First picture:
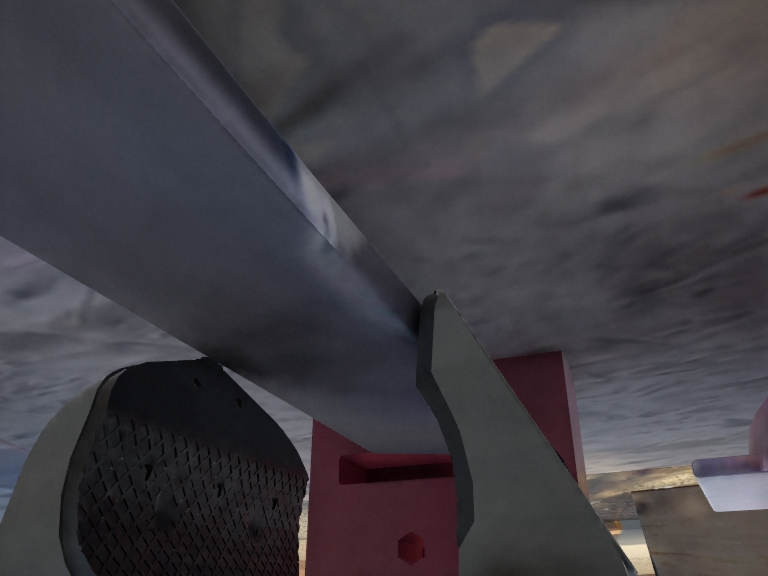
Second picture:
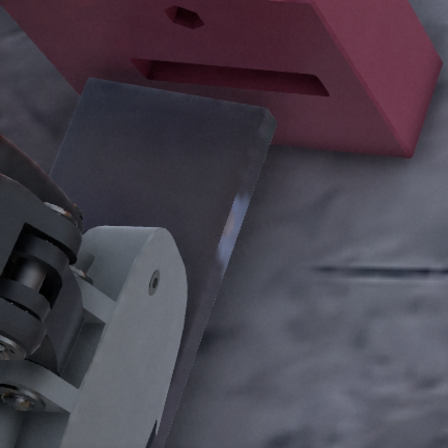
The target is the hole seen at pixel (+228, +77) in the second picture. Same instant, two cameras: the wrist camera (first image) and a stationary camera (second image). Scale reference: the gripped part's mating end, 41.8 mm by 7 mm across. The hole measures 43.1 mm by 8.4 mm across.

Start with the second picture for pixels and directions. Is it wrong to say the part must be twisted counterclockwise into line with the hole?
No
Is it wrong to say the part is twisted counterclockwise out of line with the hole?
Yes
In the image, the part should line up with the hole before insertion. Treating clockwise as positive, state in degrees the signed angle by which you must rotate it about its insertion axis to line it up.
-5°
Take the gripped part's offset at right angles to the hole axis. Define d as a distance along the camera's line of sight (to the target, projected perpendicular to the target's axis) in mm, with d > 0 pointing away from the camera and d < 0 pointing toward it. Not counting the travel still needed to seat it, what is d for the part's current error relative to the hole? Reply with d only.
9.9
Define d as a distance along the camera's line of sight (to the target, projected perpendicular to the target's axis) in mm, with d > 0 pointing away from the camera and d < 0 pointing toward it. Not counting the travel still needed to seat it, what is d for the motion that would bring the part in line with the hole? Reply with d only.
-9.9
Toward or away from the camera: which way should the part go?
Toward the camera
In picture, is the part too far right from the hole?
No
